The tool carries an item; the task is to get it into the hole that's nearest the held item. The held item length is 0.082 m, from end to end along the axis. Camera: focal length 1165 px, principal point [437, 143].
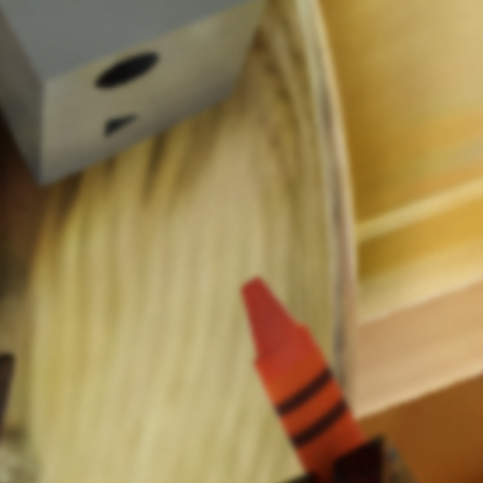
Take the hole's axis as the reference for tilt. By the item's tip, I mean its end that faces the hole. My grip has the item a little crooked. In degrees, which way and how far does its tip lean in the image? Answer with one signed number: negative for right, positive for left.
-4°

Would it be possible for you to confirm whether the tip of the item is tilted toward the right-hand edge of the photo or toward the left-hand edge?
It is tilted toward the right-hand edge.

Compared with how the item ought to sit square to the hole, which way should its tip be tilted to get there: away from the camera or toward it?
Away from the camera

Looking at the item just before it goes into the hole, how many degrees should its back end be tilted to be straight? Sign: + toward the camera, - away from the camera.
+5°
